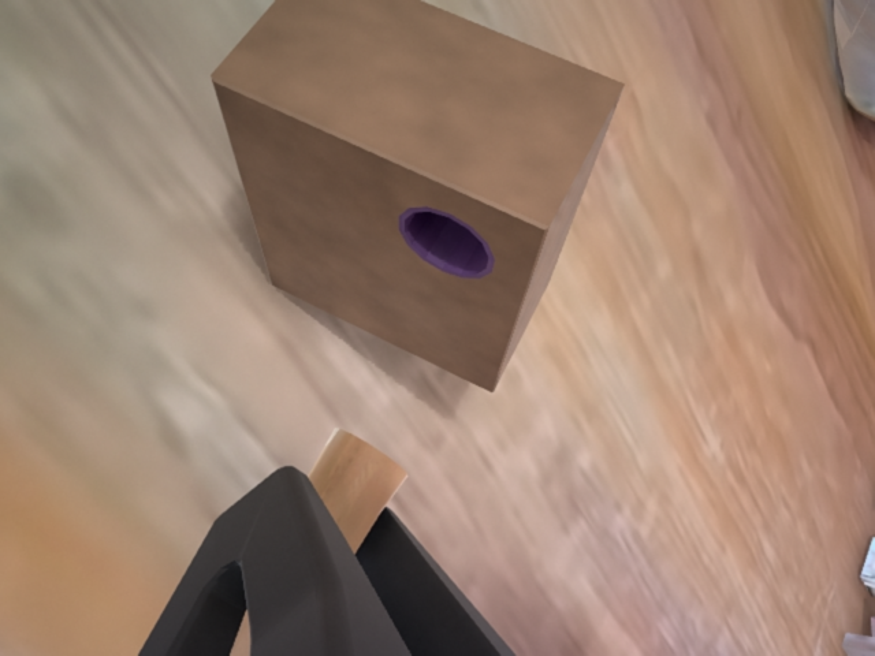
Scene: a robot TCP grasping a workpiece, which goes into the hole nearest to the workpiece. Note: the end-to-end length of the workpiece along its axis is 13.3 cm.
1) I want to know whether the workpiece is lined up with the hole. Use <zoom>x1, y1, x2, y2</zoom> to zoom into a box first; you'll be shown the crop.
<zoom>220, 160, 670, 610</zoom>
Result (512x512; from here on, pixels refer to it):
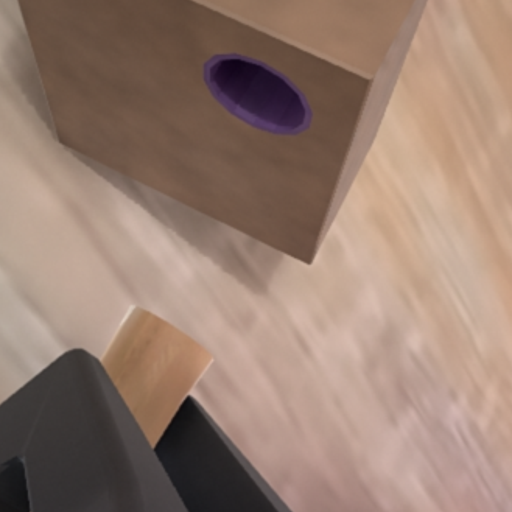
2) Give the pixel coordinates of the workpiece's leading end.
(172, 332)
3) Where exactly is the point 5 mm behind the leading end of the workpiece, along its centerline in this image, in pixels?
(149, 368)
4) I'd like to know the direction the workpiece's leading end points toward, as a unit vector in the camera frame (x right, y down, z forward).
[0.53, -0.80, 0.29]
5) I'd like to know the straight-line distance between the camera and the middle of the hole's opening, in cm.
12.0 cm
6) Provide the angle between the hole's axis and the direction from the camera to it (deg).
60°
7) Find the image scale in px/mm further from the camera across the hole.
3.6
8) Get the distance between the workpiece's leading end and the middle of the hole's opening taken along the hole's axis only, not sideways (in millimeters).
34.3 mm
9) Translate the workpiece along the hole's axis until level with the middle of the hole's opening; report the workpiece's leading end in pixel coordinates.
(294, 116)
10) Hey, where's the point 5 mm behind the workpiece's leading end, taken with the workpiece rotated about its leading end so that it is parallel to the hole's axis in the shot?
(151, 368)
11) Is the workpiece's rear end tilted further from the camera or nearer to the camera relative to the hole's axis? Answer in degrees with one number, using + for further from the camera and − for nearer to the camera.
+7
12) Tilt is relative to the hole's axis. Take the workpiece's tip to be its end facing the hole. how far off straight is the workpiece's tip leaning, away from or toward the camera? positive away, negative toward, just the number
-7°
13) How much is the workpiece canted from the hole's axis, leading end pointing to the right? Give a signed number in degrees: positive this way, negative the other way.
+3
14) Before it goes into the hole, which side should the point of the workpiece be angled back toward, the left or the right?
It should be angled back toward the left.
